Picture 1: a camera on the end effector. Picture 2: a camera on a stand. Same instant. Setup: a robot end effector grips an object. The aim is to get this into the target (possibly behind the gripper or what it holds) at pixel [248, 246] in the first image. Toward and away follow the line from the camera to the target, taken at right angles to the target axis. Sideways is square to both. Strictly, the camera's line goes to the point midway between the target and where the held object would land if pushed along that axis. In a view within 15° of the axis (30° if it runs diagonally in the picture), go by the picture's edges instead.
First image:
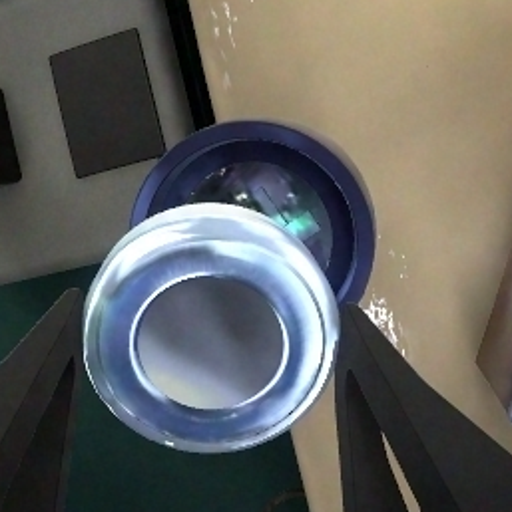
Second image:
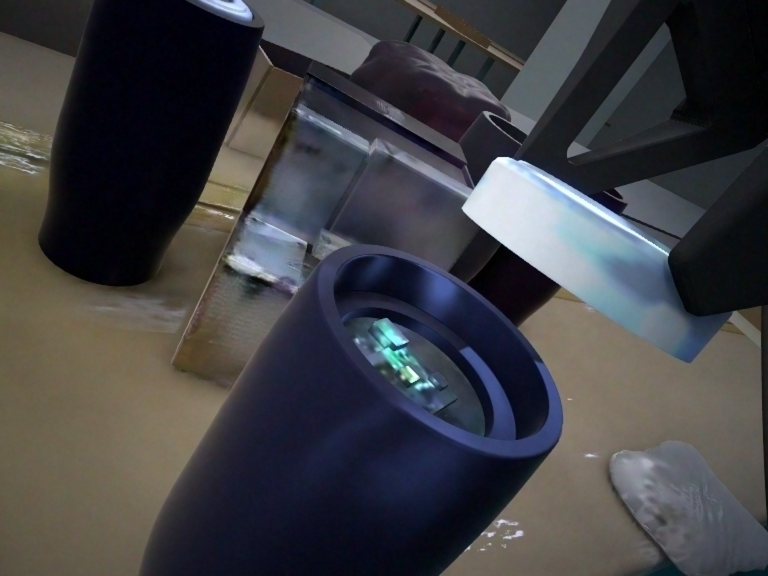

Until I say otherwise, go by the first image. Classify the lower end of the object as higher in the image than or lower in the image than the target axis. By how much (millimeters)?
14.3 mm lower
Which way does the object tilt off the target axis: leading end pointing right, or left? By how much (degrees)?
11° left
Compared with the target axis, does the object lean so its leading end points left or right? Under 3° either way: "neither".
Left
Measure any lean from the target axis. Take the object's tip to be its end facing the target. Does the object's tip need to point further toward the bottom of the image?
Yes
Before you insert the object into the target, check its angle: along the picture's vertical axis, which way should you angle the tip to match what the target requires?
Down
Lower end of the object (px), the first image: (210, 322)
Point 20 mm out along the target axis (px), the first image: (238, 259)
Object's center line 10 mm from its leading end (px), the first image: (210, 338)
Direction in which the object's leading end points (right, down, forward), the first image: [-0.06, -0.25, 0.97]
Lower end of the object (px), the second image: (570, 279)
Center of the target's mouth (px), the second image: (445, 335)
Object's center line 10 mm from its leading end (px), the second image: (598, 243)
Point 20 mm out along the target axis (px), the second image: (492, 275)
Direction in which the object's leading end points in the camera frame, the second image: [-0.53, 0.81, 0.26]
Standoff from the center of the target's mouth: 28.9 mm
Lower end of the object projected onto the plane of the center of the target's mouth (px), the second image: (496, 363)
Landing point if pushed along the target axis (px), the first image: (228, 294)
